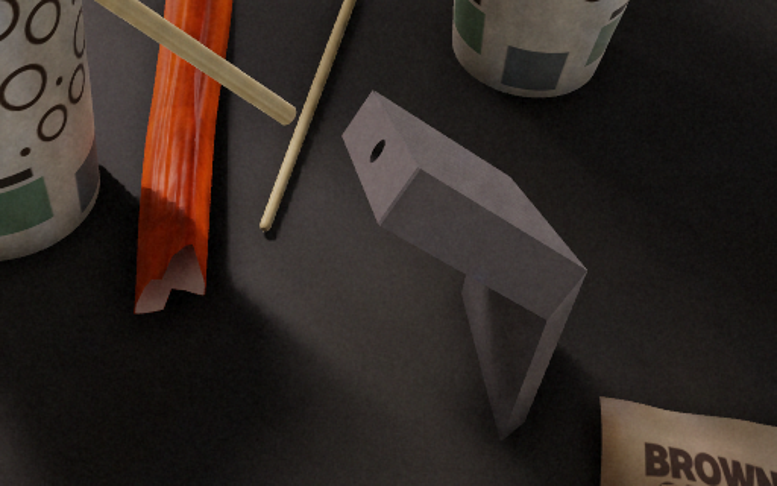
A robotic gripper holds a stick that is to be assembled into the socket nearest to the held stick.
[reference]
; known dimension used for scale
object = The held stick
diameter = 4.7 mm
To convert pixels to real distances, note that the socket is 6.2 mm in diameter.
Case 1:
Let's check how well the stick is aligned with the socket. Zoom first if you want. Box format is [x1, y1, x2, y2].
[160, 0, 430, 270]
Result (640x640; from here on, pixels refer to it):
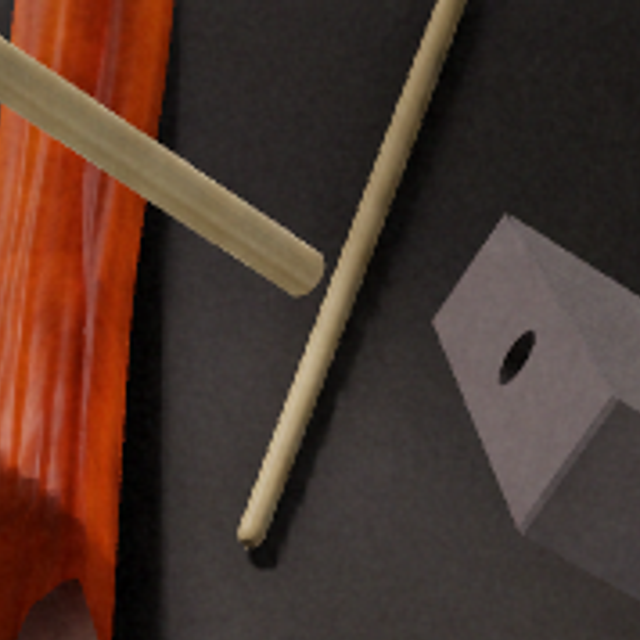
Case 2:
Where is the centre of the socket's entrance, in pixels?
(516, 357)
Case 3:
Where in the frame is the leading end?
(311, 277)
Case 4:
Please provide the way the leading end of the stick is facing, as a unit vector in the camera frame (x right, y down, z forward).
[0.72, 0.44, 0.54]
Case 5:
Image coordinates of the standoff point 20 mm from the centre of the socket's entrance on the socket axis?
(344, 253)
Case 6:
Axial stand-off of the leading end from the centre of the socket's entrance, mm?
21.5 mm
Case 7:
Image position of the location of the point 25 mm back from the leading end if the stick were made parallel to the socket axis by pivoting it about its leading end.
(75, 137)
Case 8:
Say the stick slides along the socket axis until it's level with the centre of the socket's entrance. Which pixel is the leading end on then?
(497, 388)
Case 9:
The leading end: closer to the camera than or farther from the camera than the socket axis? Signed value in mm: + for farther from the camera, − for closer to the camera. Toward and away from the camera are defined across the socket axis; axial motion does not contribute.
0.2
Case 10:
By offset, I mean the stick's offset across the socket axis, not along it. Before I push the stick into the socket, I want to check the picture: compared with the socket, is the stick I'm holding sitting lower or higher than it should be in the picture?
lower
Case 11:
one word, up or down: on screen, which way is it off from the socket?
down
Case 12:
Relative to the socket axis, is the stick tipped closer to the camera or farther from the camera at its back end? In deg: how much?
closer, 10°
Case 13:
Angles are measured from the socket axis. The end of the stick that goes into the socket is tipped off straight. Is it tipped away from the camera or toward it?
away
